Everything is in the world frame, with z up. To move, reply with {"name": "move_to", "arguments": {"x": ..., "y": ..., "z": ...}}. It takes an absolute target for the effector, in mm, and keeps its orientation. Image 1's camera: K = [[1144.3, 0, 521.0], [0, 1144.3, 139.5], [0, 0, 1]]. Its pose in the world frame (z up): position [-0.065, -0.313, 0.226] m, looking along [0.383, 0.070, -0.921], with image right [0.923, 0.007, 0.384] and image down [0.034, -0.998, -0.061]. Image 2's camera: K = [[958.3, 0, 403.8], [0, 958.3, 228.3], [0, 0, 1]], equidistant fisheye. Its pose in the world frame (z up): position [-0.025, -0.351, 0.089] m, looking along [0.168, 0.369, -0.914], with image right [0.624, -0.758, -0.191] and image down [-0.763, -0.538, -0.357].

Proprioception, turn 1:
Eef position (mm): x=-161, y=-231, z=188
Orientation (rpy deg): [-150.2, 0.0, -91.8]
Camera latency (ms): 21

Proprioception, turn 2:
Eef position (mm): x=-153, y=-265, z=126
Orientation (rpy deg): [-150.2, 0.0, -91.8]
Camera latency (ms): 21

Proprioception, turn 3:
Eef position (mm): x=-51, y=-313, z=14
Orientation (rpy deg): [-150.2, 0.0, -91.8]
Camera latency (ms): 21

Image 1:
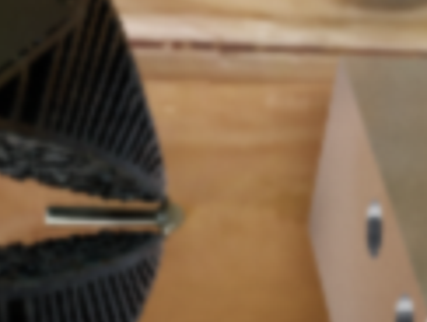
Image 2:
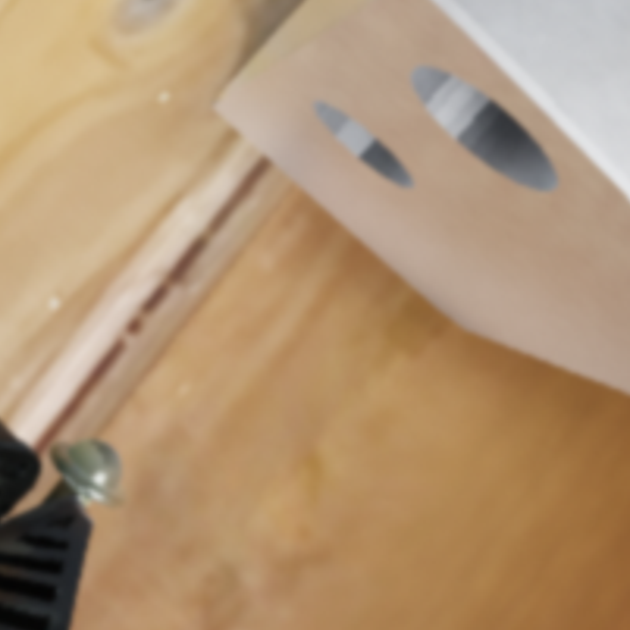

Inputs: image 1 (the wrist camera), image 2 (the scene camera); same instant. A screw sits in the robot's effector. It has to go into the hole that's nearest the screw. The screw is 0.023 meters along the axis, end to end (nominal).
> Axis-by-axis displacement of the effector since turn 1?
x=110, y=-82, z=-174
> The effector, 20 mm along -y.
{"name": "move_to", "arguments": {"x": -51, "y": -333, "z": 14}}
